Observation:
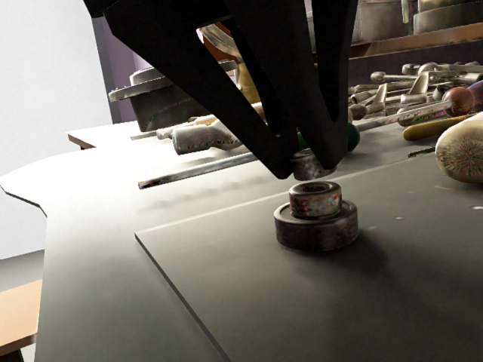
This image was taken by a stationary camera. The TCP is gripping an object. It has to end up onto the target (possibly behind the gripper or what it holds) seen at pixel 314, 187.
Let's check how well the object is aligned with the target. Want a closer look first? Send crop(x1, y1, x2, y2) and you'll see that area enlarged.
crop(260, 120, 380, 240)
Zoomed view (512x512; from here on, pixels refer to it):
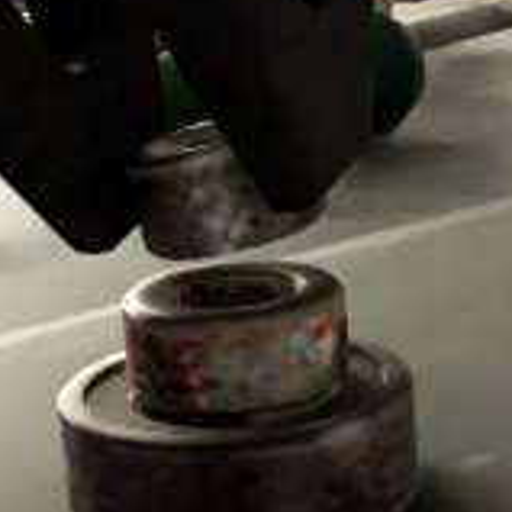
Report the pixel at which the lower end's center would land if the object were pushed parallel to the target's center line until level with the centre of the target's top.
(241, 281)
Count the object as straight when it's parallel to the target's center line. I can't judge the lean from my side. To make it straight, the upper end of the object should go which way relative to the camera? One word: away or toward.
toward
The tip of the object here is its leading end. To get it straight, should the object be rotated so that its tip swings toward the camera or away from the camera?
Away from the camera
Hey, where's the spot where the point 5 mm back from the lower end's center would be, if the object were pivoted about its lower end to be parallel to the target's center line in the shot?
(232, 177)
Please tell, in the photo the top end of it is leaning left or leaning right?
left
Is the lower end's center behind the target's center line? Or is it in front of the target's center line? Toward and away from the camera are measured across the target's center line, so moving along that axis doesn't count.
Behind
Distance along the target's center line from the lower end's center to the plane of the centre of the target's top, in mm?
4 mm
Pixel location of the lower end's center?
(237, 233)
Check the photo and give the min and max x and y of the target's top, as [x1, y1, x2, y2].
[119, 257, 343, 320]
